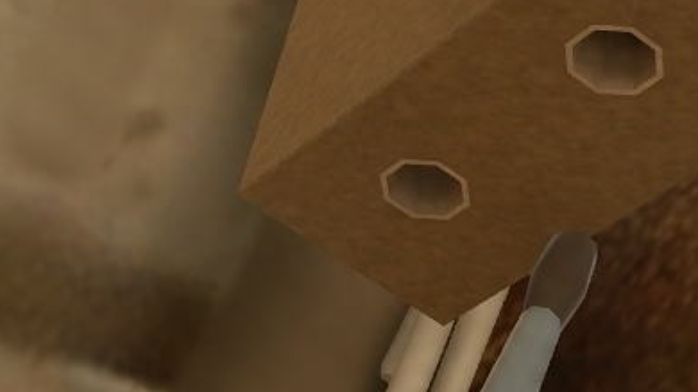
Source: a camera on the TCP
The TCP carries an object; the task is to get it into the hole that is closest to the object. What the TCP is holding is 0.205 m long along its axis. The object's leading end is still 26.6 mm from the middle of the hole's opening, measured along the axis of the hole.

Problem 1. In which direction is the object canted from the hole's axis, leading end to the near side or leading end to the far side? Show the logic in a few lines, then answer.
If it were straight, the object would be seen about 51° from end-on
It's seen about 37° from end-on
Its tail end leans 51 - 37 = 14° to the near side, so its leading end points to the far side
Answer: far side

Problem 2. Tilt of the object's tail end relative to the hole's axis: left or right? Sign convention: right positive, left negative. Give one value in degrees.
-8

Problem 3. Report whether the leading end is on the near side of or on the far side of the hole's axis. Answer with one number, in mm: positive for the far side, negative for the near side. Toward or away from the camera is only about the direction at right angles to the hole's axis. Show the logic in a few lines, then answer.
Leading end at [582, 228], hole at [614, 60]
Gap along the axis ≈ 26.6 mm
Pushed straight in, it lands at [611, 61]
Its miss has a component of 1.1 px to the far side
Scale that way ≈ 5.78 px/mm
Offset = 1.1 / 5.78 = 0.2 mm
Answer: +0.2

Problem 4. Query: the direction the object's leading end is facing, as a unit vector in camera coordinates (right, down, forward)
[0.29, -0.53, 0.79]

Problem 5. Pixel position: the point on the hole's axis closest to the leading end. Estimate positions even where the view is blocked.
[585, 228]
